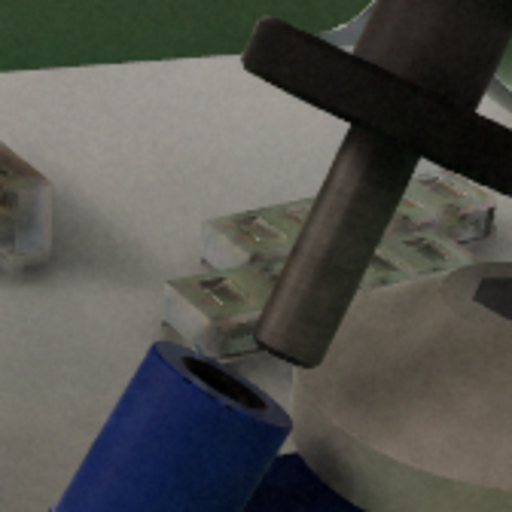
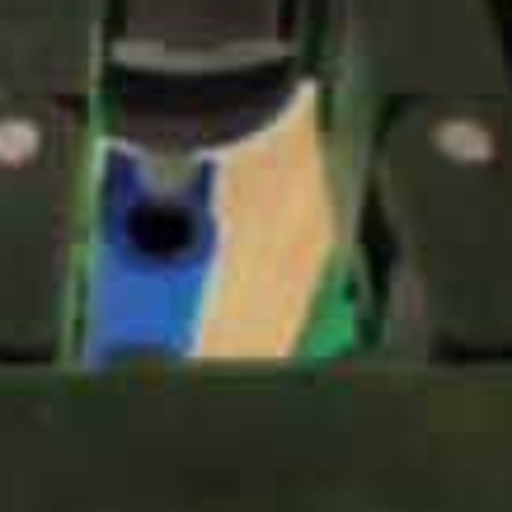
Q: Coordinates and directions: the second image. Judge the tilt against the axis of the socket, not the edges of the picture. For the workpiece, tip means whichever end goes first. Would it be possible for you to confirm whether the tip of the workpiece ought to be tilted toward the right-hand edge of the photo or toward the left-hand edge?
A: It ought to be tilted toward the left-hand edge.

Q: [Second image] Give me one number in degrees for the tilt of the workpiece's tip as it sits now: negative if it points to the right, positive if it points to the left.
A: -5.3°

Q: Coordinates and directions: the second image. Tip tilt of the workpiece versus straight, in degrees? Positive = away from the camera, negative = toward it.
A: +1.9°

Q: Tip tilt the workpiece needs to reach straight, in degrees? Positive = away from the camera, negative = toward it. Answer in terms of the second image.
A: -1.9°

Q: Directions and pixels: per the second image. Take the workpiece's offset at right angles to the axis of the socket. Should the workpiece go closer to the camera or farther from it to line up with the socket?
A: Closer

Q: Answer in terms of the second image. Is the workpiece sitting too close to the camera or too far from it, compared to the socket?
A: Too far
